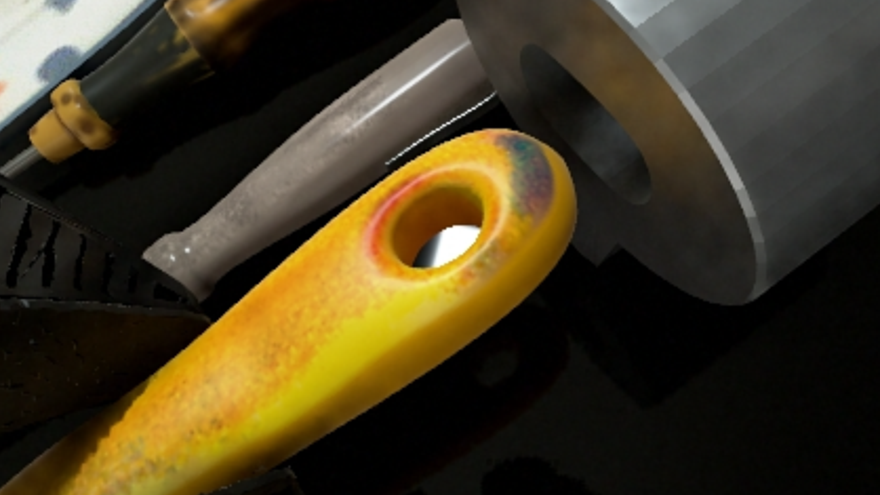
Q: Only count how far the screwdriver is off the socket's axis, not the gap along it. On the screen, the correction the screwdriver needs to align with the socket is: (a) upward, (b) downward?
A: (a) upward
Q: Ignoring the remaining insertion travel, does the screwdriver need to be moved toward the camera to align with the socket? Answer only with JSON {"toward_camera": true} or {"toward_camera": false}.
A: {"toward_camera": true}
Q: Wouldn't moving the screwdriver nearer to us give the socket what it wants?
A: Yes
